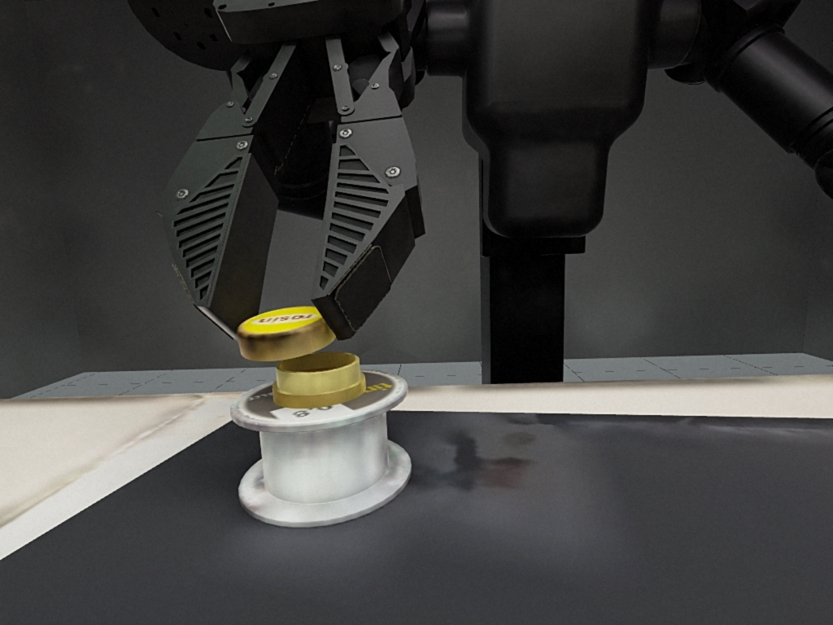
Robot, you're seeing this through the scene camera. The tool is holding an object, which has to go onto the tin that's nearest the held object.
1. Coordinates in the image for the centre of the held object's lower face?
[289, 342]
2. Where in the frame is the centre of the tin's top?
[318, 361]
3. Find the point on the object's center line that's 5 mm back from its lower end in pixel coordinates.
[287, 327]
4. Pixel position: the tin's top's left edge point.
[275, 365]
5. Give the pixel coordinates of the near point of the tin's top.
[320, 372]
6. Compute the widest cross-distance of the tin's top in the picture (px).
83 px
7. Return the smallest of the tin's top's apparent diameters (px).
20 px
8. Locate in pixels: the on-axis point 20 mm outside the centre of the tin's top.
[313, 301]
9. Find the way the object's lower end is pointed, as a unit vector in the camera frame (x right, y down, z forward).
[0.10, 0.95, 0.30]
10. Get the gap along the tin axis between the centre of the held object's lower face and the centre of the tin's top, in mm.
7 mm
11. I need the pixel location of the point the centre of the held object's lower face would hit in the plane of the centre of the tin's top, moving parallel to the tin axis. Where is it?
[291, 363]
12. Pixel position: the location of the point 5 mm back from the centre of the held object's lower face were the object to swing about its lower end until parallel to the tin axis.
[288, 326]
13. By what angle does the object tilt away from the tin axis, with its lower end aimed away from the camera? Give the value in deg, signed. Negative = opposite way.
8
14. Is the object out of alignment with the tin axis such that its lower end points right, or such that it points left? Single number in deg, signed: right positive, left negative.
6
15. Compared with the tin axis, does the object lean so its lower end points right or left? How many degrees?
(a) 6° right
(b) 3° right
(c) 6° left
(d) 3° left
a
